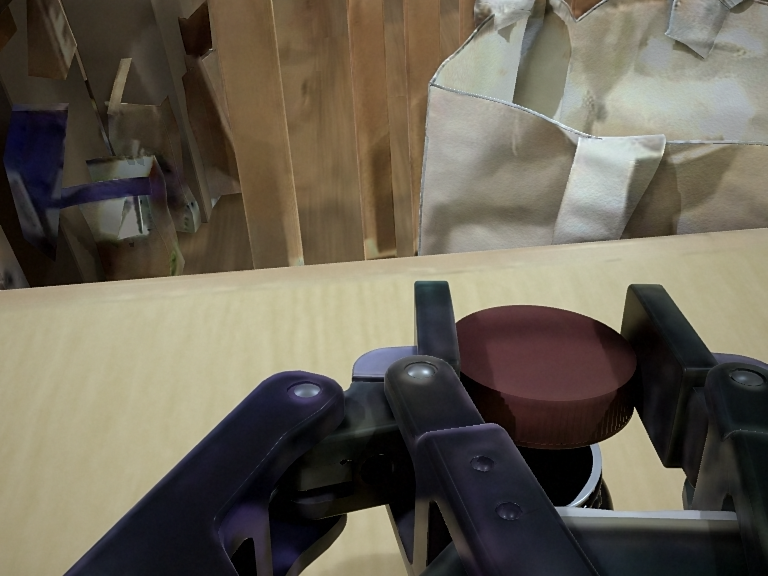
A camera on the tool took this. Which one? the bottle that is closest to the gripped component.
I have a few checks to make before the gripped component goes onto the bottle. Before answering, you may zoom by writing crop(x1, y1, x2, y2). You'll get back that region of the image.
crop(370, 186, 760, 576)
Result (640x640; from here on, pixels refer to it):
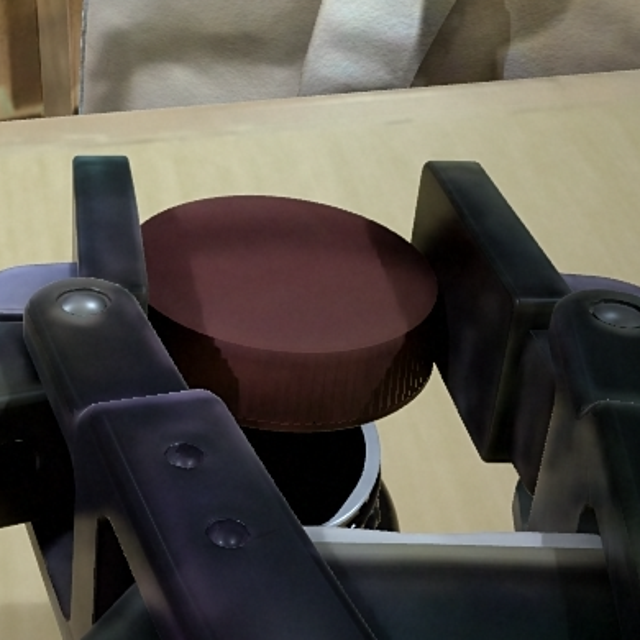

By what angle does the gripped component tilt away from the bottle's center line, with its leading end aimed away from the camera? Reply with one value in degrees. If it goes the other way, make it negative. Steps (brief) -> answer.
If it were straight, the gripped component would be seen about 41° from end-on
It's seen about 57° from end-on
Its top leans 57 - 41 = 16° away from the camera, so its leading end points toward the camera
Final answer: -16

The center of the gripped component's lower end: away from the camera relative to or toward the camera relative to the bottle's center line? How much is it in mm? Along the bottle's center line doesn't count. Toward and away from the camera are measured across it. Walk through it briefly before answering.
Leading end at x=269, y=334, bottle at x=258, y=435
Gap along the axis ≈ 25.6 mm
Pushed straight on, it lands at x=255, y=450
Its miss has a component of 15.9 px toward the camera
Scale that way ≈ 5.58 px/mm
Offset = 15.9 / 5.58 = 2.8 mm
Final answer: Toward, 2.8 mm

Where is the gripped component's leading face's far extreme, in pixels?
x=278, y=258

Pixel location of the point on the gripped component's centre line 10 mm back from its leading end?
x=276, y=269

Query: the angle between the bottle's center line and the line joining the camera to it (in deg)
37°

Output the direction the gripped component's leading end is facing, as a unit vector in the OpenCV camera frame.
[-0.01, 0.90, 0.43]
